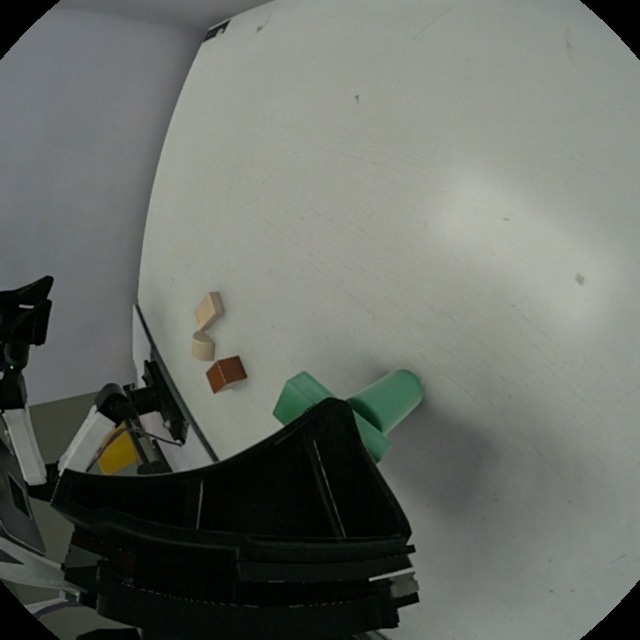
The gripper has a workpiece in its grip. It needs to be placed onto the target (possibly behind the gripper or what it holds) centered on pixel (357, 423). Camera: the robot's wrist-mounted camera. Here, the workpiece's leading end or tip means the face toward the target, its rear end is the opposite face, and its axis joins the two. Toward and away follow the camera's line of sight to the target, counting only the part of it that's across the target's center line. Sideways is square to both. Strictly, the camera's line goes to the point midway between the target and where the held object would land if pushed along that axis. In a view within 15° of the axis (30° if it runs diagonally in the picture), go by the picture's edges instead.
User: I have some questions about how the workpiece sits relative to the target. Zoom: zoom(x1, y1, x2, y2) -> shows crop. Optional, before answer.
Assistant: zoom(250, 330, 430, 510)
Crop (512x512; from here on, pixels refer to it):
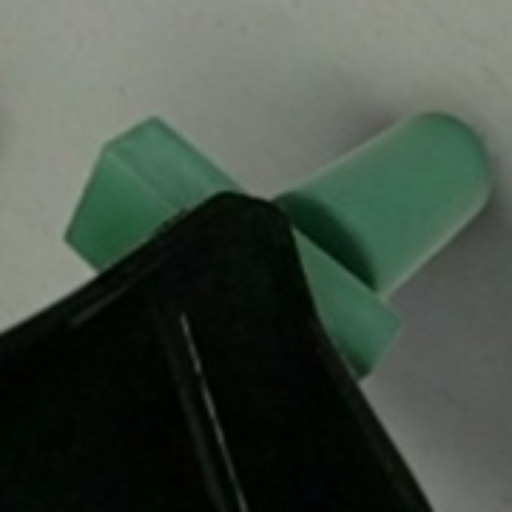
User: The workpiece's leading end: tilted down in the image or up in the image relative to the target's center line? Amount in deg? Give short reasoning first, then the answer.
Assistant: Leading end at [246, 259]
10 mm back along its center line: [217, 286]
If it were straight, that would be at [213, 280]
The difference has a component of 7.8 px down in the image
At about 5.38 px/mm, that's 7.8 / 5.38 = 1.4 mm
Its rear end leans asin(1.4 / 10) = 8° that way, so its leading end points up in the image
=> Up, 8°
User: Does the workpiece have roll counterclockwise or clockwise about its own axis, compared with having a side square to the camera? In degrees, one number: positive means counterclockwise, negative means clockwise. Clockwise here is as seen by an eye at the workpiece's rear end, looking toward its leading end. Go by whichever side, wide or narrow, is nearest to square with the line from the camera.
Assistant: 8
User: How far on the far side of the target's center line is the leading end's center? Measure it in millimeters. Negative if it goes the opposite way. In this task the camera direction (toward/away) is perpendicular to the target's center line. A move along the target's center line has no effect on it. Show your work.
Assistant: Leading end at [246, 259], target at [307, 265]
Gap along the axis ≈ 9.5 mm
Pushed straight on, it lands at [275, 241]
Its miss has a component of 12.4 px farther from the camera
Scale that way ≈ 3.67 px/mm
Offset = 12.4 / 3.67 = 3.4 mm
=> 3.4
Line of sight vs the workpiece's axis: 46°
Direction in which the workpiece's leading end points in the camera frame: [0.57, -0.24, 0.79]
